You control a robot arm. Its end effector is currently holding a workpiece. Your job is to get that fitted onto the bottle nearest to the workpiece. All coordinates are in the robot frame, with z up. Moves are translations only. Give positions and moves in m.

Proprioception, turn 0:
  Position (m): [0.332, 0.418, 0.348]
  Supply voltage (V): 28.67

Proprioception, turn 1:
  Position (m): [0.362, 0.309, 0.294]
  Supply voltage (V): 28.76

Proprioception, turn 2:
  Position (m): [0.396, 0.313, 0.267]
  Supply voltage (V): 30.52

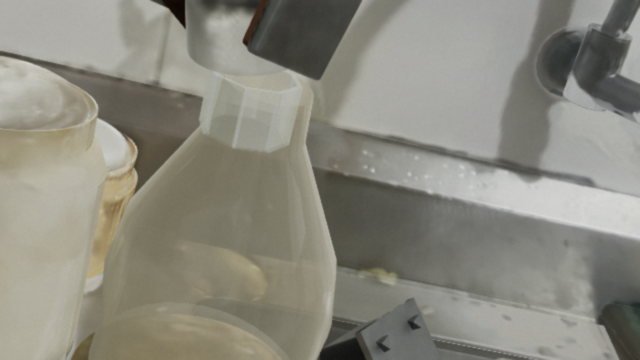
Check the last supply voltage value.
30.52 V

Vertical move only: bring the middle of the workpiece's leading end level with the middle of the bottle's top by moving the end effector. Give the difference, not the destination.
[0.000, 0.000, -0.006]

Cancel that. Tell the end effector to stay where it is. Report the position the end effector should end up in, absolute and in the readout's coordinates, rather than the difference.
[0.396, 0.313, 0.267]
